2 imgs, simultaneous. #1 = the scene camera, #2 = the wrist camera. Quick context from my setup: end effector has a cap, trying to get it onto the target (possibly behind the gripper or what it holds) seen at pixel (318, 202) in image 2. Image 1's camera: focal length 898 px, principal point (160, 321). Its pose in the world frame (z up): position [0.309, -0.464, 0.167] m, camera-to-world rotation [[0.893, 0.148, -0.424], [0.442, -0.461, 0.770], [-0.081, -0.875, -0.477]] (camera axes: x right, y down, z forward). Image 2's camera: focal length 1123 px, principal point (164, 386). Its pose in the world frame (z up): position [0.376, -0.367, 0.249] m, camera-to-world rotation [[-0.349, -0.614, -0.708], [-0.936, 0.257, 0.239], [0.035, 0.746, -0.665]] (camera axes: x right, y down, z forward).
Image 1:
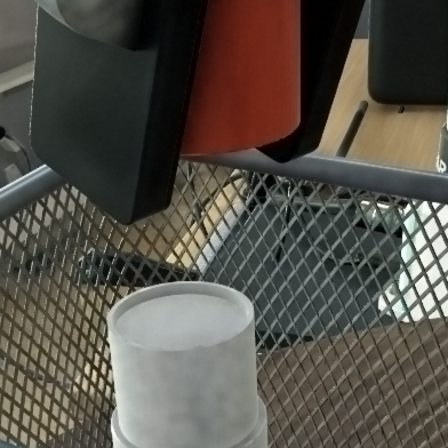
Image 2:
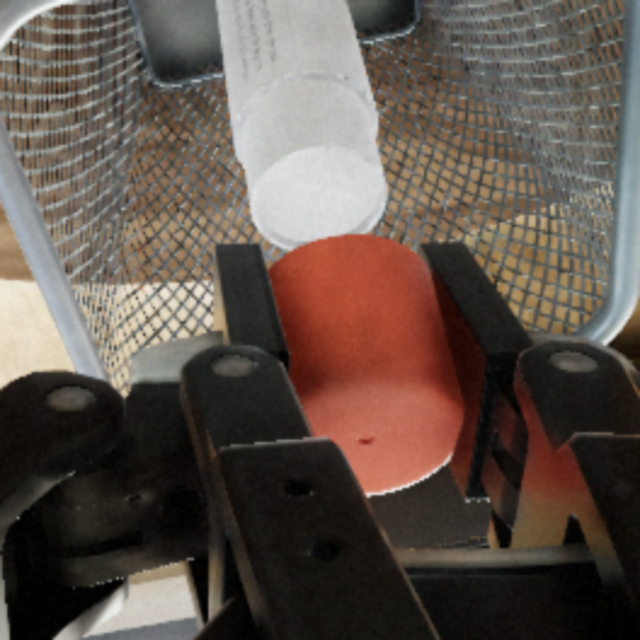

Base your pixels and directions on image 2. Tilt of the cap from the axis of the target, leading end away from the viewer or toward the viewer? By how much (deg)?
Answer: Away, 1°
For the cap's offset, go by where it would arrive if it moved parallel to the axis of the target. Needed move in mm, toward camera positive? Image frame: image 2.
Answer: -6 mm
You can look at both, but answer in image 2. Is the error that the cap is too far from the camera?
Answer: No
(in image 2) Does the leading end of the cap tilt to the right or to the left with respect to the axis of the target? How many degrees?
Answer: Right, 1°
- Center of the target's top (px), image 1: (180, 313)
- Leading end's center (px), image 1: (201, 125)
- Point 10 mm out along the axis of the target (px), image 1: (175, 255)
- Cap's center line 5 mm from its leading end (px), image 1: (199, 88)
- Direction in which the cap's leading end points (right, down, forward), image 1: [0.07, 0.88, 0.47]
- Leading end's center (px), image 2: (342, 302)
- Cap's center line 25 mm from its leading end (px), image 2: (365, 434)
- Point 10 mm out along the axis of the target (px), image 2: (326, 241)
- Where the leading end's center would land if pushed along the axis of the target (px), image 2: (316, 173)
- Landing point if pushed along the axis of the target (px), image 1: (213, 322)
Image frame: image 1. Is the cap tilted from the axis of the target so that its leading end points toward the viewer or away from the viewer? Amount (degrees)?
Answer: 0°
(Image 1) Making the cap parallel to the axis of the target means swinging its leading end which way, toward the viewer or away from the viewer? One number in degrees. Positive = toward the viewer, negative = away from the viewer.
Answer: 0
